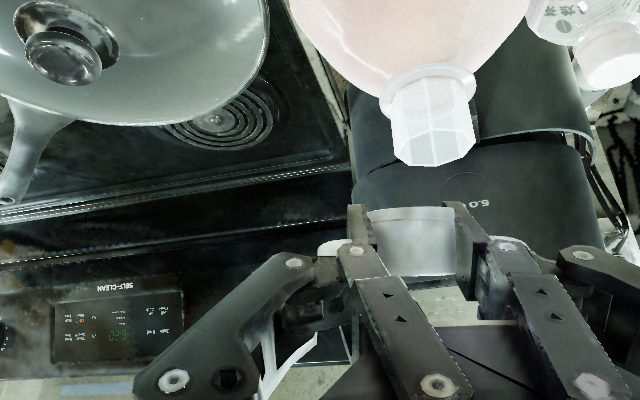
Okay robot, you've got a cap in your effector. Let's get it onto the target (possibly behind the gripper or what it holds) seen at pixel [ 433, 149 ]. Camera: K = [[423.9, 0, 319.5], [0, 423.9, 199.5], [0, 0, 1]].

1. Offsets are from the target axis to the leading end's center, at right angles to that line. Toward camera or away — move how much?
17.8 mm toward the camera.
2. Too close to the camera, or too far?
Too far.
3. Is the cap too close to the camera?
No.
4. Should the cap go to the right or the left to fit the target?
It should go to the right.
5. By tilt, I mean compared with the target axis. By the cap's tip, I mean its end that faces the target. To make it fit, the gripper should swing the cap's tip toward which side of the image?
Left
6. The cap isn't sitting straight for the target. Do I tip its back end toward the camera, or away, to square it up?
Toward
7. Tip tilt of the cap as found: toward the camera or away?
As found, the tip is tilted 14° toward the camera.
